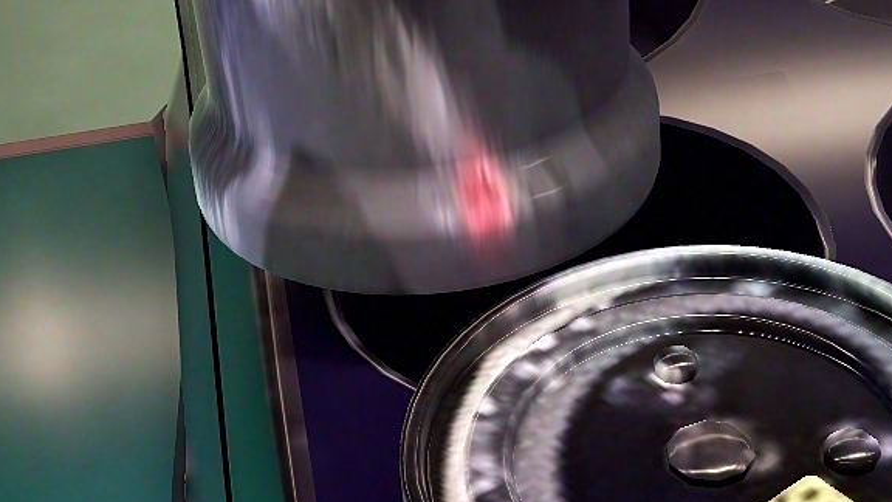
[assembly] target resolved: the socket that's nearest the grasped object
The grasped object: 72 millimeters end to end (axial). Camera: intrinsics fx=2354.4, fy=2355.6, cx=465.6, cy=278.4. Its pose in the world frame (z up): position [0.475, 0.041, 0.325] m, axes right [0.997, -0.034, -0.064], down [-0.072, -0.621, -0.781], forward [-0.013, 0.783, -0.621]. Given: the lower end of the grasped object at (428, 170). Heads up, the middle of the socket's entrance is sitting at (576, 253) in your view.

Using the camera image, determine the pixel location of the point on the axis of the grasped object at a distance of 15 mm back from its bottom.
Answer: (420, 83)
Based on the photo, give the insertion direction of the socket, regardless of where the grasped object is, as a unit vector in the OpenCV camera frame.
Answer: [0.06, 0.78, 0.62]
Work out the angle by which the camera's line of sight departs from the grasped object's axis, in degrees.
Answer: 60
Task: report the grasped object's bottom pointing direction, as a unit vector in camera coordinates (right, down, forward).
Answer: [0.07, 0.83, 0.55]
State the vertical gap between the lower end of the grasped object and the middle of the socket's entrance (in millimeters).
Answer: 8.3
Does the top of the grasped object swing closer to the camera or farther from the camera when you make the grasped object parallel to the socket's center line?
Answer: Closer
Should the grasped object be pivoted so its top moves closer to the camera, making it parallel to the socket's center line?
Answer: Yes
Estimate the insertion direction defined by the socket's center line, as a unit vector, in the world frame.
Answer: [0.00, 0.00, -1.00]
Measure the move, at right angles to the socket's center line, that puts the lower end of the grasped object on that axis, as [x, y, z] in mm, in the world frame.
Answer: [21.4, -12.6, 0.0]
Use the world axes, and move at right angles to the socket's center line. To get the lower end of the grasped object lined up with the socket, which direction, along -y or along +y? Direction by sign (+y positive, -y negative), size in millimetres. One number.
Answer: -12.6
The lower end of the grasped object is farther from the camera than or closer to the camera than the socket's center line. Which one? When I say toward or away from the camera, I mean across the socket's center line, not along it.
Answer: Farther
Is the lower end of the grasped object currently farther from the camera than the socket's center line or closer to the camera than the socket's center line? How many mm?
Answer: 12.4 mm farther
